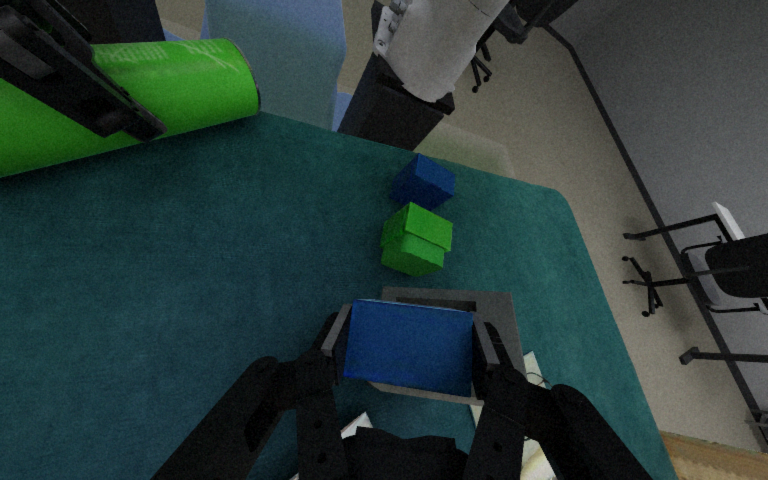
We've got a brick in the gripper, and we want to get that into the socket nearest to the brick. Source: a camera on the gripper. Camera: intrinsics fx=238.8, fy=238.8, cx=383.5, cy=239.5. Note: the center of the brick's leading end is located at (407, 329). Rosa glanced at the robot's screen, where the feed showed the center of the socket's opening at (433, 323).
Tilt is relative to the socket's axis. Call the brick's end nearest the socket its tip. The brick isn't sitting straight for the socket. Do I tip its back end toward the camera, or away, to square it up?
Away
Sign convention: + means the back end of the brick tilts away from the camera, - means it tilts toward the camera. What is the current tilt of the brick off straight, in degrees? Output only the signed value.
-25.1
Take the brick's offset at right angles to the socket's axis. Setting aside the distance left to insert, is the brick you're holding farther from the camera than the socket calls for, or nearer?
Nearer
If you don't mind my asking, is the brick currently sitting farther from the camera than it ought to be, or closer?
closer
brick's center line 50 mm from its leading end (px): (406, 340)
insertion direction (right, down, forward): [0.19, 0.62, 0.76]
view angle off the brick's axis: 6.5°
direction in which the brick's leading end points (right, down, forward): [0.10, 0.24, 0.97]
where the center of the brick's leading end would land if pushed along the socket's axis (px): (409, 335)
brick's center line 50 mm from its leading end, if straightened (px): (398, 301)
